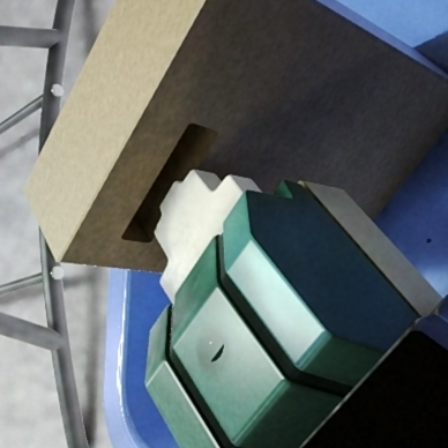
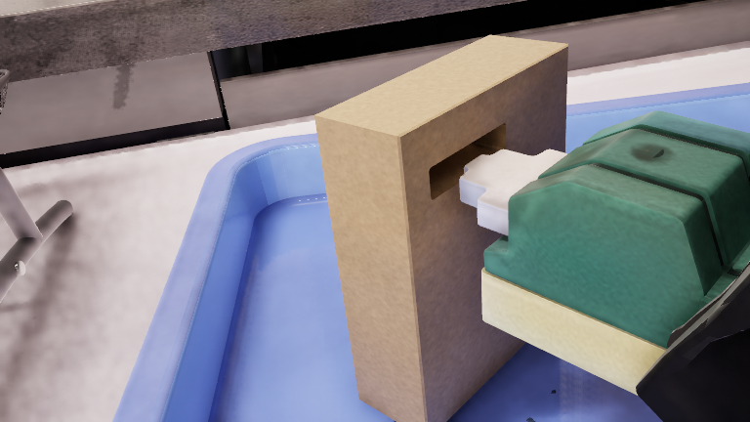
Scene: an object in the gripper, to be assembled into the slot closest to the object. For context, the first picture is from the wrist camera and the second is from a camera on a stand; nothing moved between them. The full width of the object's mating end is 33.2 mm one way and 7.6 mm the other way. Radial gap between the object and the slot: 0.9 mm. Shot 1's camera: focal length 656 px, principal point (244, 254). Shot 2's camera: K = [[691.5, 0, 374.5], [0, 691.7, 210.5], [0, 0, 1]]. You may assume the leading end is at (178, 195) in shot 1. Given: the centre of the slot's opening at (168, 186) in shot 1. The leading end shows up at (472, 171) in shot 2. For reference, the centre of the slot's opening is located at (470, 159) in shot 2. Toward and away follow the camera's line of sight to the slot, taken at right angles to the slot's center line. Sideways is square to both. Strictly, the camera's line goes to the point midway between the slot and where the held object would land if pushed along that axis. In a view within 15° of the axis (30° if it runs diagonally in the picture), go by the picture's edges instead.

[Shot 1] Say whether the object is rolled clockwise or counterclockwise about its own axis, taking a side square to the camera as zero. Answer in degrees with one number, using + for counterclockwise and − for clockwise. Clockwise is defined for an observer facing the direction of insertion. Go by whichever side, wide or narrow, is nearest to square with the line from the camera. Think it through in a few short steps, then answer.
Across its leading end, its midline runs from (169, 209) to (187, 180)
Square to the camera, that would run from (162, 205) to (193, 184)
So it's rolled about 34° counterclockwise
Answer: 34
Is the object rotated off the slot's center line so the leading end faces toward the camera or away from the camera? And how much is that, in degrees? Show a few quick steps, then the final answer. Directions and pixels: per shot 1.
Leading end at (178, 195)
50 mm back along its center line: (287, 351)
If it were straight, that would be at (283, 348)
The difference has a component of 4.6 px away from the camera
At about 2.23 px/mm, that's 4.6 / 2.23 = 2.1 mm
Its back end leans asin(2.1 / 50) = 2° that way, so its leading end points toward the camera
Answer: Toward, 2°
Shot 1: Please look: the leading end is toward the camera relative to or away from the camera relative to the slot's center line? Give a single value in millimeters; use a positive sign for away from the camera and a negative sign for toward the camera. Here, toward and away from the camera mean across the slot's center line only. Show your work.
Shot 1: leading end at (178, 195), slot at (168, 186)
Shot 2: leading end at (472, 171), slot at (470, 159)
Let g be the gap along the axis, d the offset away from shot 1's camera, and s the offset to the right in shot 1
s ≈ 0.8 mm
In shot 1 it looks 2.9 mm out along the axis: 0.72 g + 0.69 d = 2.9
In shot 2 it looks 2.9 mm across the axis (down is positive): 1.0 d + 0.05 s = 2.9
Solving: g = 1.3 mm, d = 2.9 mm
Answer: 2.9
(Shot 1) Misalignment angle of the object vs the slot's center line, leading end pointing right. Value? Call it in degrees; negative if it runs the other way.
0
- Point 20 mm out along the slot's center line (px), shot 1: (205, 241)
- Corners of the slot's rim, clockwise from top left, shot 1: (189, 122), (219, 131), (150, 243), (119, 239)
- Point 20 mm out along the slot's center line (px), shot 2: (535, 176)
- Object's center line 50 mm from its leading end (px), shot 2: (652, 229)
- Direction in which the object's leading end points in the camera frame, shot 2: [-0.72, -0.30, 0.62]
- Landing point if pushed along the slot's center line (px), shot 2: (468, 170)
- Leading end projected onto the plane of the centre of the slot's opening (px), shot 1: (175, 191)
